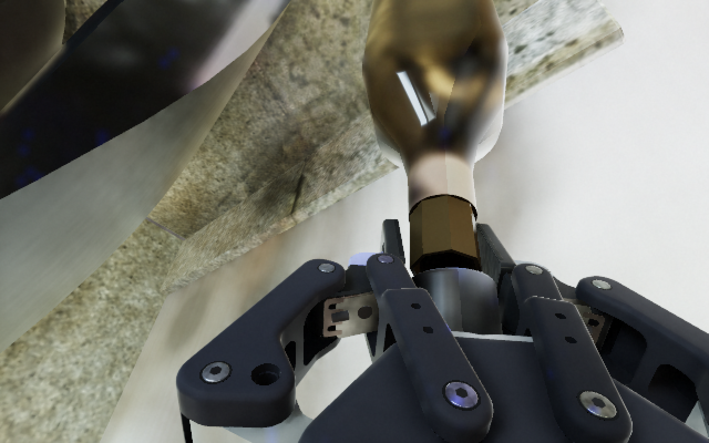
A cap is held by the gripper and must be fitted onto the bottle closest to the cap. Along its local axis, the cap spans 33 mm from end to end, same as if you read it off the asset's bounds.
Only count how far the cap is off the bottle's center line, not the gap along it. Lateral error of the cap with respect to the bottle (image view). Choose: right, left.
Right
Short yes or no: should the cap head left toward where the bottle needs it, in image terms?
Yes
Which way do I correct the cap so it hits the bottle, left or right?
left
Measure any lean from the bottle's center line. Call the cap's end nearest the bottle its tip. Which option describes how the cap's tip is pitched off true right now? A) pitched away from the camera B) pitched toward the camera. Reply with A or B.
B
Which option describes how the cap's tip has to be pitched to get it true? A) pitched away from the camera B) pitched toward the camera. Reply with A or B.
A
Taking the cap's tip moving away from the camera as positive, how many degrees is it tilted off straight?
-8.7°
